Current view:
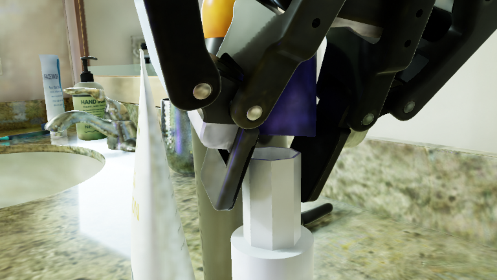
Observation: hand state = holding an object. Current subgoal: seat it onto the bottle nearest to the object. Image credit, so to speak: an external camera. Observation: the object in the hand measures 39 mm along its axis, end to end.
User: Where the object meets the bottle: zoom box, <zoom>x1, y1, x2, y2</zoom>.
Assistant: <zoom>190, 100, 320, 230</zoom>
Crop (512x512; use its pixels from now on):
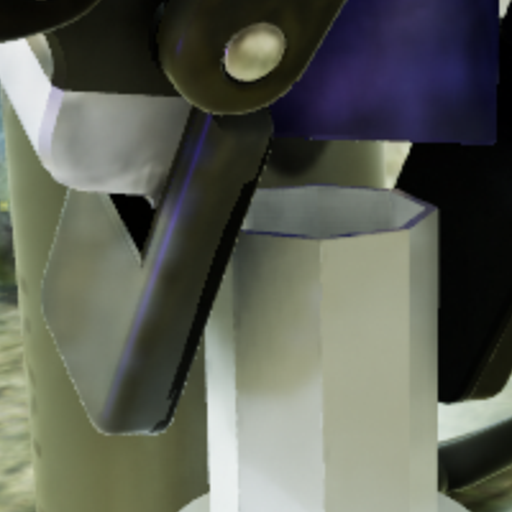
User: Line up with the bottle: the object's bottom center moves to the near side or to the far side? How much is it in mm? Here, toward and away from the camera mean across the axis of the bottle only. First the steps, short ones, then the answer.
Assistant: Bottom at (317, 139), bottle at (319, 209)
Gap along the axis ≈ 7.3 mm
Pushed straight on, it lands at (318, 210)
Its miss has a component of 1.2 px to the near side
Scale that way ≈ 2.38 px/mm
Offset = 1.2 / 2.38 = 0.5 mm
Answer: 0.5 mm to the far side
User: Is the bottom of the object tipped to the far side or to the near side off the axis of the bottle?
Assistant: Near side
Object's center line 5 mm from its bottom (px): (319, 89)
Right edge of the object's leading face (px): (496, 145)
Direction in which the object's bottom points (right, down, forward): [-0.03, 1.00, 0.01]
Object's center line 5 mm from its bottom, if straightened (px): (317, 90)
